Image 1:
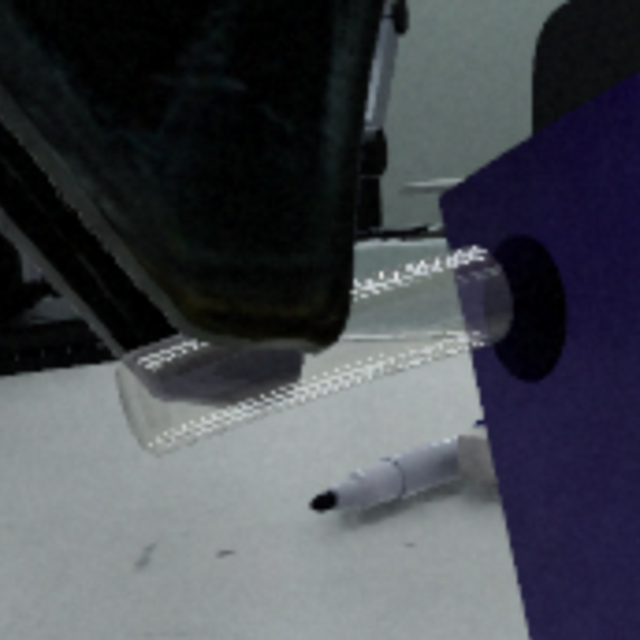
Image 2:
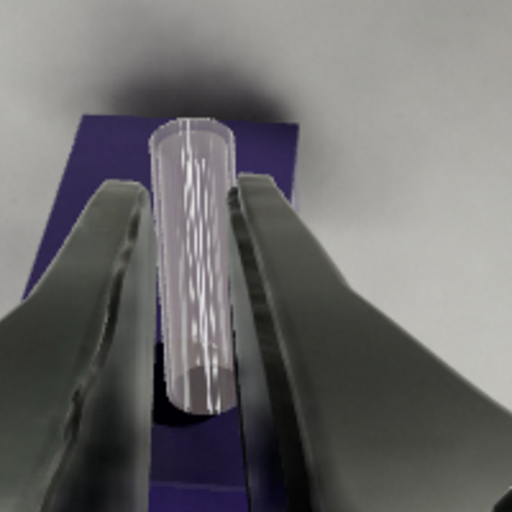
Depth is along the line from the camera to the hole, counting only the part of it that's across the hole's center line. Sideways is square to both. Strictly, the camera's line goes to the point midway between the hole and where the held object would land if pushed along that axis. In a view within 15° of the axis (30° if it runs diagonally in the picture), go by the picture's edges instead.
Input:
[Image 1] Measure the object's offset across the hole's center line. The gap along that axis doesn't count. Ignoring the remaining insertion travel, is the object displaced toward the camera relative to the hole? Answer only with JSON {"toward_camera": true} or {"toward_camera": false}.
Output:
{"toward_camera": false}

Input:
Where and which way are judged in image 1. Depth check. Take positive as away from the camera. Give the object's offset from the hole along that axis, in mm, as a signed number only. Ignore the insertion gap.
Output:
+4.1

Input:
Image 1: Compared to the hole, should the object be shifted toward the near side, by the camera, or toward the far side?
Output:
Toward the near side, 4.1 mm.

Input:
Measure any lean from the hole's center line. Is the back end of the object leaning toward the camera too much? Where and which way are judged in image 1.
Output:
Yes

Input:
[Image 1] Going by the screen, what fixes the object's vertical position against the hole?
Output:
Bring it lower

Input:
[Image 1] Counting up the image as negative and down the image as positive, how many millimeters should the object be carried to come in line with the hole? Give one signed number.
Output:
+1.7 mm

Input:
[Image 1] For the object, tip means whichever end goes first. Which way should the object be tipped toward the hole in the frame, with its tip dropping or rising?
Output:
dropping
